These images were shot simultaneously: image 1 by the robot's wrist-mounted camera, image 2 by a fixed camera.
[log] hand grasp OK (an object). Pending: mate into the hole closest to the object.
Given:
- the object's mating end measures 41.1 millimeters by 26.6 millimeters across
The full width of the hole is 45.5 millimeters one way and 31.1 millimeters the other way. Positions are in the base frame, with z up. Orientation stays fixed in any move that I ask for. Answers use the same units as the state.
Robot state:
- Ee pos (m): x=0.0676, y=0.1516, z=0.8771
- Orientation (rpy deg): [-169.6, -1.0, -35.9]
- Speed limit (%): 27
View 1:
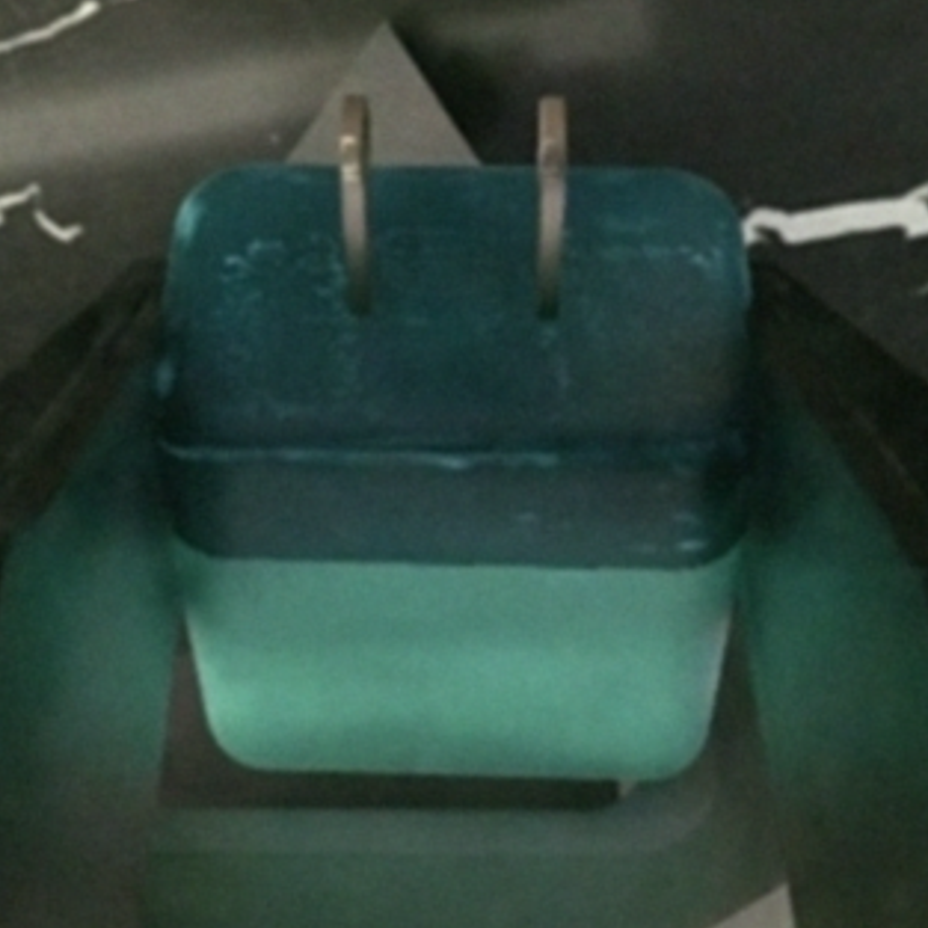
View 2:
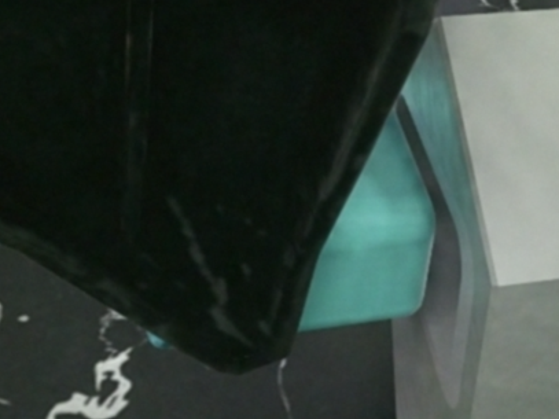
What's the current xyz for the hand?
x=0.0676, y=0.1516, z=0.8771
